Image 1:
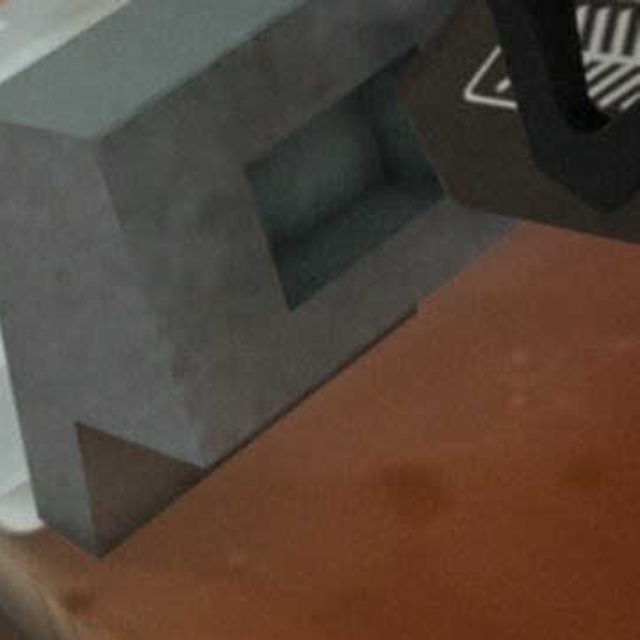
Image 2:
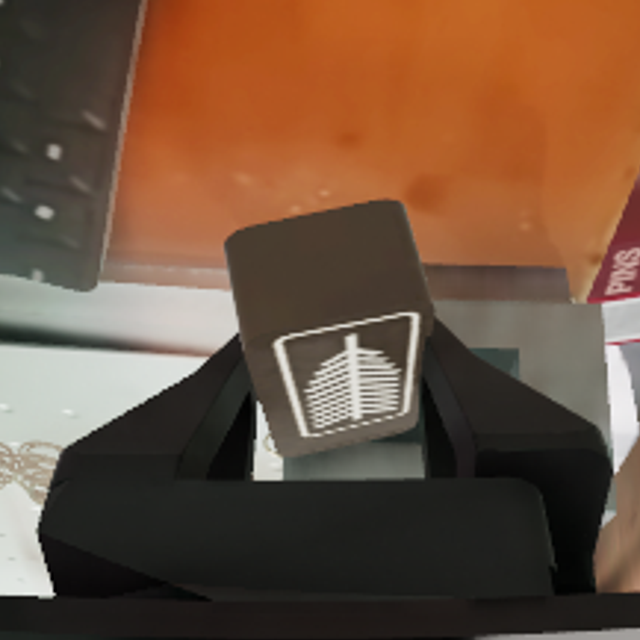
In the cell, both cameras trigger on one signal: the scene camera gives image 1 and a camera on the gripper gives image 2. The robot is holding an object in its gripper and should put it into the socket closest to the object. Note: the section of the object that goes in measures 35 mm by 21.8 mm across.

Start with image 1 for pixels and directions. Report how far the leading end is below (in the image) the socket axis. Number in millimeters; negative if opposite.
-18
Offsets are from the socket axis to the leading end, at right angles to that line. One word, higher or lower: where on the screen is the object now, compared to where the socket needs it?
higher
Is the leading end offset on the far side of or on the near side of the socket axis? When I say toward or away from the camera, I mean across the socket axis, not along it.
far side
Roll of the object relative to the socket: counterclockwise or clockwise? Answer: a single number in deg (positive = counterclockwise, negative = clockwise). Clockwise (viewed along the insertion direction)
14
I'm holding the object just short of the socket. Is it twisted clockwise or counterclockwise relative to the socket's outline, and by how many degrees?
Counterclockwise, 14 degrees.
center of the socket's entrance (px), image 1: (353, 177)
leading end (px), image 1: (468, 76)
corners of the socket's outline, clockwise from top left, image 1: (242, 165), (416, 43), (455, 187), (289, 312)
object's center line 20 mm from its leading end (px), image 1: (568, 90)
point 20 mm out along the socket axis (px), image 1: (448, 195)
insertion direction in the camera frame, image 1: [-0.61, -0.19, 0.77]
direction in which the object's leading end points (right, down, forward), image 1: [-0.62, -0.18, 0.76]
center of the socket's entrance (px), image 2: (444, 395)
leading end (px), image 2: (338, 404)
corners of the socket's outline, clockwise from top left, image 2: (367, 346), (519, 348), (522, 445), (366, 443)
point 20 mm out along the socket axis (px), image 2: (450, 366)
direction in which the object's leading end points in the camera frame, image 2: [0.04, 0.37, 0.93]
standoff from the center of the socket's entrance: 2 mm
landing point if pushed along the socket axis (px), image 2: (338, 407)
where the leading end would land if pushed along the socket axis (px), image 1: (460, 75)
